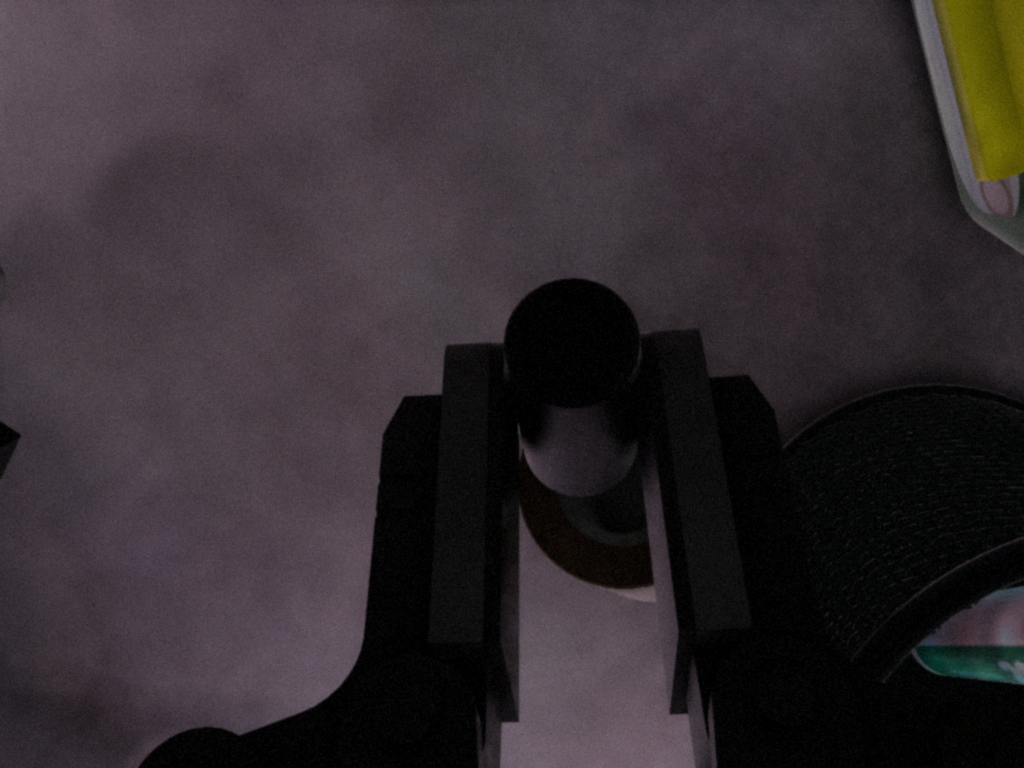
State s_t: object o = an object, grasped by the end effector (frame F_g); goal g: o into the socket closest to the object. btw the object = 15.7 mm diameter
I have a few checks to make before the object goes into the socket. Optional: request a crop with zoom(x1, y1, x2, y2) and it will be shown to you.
zoom(360, 240, 760, 640)
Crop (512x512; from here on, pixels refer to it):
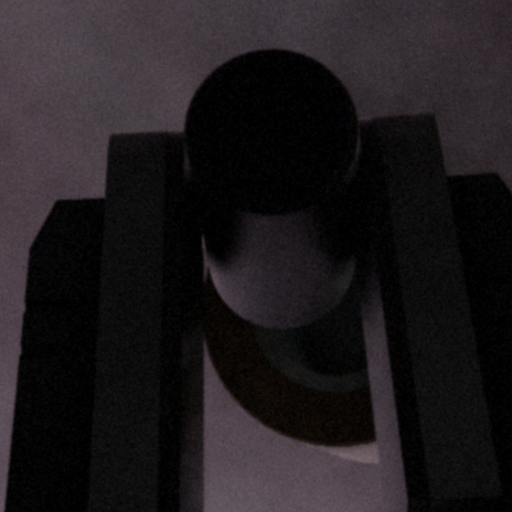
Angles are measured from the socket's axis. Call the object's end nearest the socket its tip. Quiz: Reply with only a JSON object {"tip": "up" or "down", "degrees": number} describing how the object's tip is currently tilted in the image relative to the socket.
{"tip": "down", "degrees": 2}
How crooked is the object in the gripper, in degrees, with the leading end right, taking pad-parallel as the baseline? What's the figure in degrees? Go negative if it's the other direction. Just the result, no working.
0
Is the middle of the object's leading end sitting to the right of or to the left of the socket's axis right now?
Left
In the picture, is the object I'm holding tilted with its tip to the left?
Yes
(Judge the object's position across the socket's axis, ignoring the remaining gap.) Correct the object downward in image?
Yes
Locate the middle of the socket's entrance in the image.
[335, 304]
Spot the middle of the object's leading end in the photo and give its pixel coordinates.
[281, 257]
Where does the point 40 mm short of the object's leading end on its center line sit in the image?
[271, 140]
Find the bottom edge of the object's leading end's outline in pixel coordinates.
[282, 329]
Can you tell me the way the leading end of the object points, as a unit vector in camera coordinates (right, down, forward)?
[0.08, 0.28, 0.96]
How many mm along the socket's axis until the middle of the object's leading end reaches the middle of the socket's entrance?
Unclear from nearly end-on: roughly 9 to 27 mm. A side view would help.
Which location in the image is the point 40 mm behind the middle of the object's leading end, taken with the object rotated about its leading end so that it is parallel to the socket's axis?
[189, 160]
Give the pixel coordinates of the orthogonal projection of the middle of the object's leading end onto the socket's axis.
[306, 272]
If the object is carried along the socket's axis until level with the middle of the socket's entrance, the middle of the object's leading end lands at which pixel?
[313, 290]
